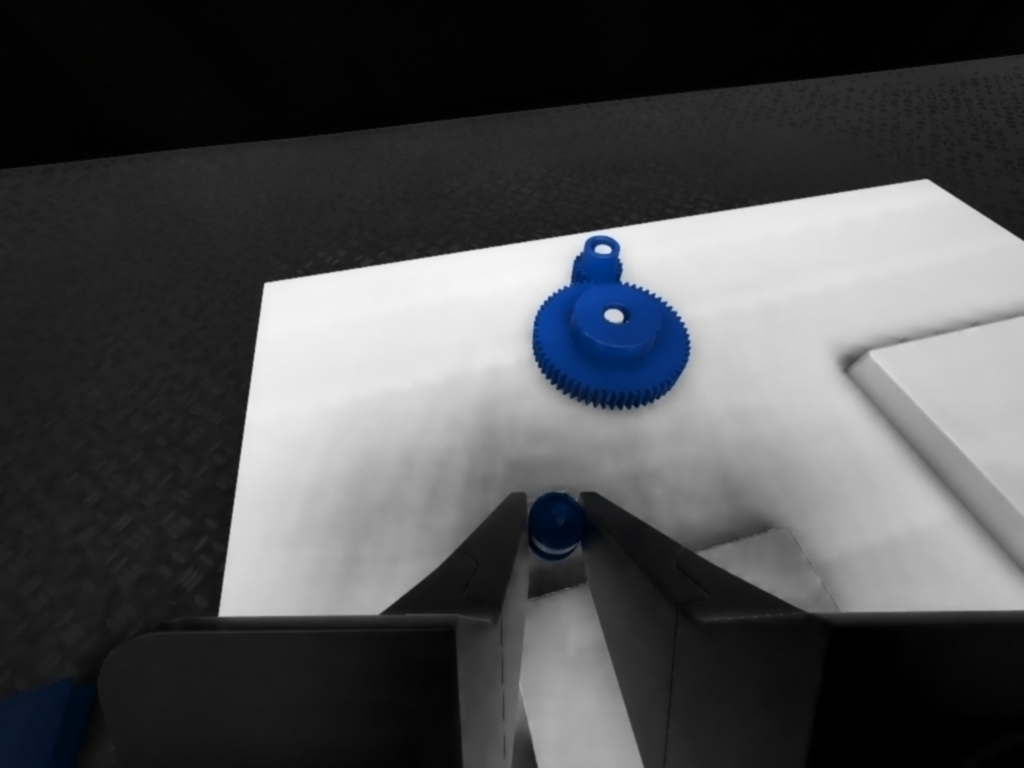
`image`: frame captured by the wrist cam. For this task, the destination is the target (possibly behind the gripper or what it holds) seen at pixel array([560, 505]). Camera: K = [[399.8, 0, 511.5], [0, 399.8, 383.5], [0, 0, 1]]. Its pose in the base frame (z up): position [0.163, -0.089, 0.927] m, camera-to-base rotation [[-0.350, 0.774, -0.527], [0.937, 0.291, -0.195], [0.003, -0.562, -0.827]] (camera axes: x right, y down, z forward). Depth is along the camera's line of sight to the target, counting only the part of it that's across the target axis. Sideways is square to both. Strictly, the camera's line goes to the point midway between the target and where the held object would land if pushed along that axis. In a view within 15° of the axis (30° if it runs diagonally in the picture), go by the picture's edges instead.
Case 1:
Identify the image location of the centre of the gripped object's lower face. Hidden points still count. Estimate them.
(551, 533)
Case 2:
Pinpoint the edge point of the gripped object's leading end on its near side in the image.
(542, 561)
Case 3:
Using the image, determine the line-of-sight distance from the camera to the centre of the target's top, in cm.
12.0 cm
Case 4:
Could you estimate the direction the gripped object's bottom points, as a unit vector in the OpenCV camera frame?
[-0.01, 0.54, 0.84]
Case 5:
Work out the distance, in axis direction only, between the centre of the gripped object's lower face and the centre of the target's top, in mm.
2 mm
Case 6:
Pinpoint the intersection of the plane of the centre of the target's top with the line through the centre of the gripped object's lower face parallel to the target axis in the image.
(550, 536)
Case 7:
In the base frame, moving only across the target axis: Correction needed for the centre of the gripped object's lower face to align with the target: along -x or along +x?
-x
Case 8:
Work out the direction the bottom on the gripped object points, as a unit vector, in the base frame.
[-0.02, -0.01, -1.00]
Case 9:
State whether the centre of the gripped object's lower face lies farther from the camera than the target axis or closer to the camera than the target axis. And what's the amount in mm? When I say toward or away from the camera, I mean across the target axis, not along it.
Closer, 9 mm
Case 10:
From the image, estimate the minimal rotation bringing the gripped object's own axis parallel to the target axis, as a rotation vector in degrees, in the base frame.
[1, -1, 0]
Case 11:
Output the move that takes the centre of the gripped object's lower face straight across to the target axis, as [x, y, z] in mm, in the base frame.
[-9.1, 0.1, 0.0]
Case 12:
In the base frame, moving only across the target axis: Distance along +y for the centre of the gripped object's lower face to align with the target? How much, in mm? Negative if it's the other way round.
0
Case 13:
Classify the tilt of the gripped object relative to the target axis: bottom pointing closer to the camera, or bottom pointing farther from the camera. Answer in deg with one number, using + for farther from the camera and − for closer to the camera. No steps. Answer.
+1.1
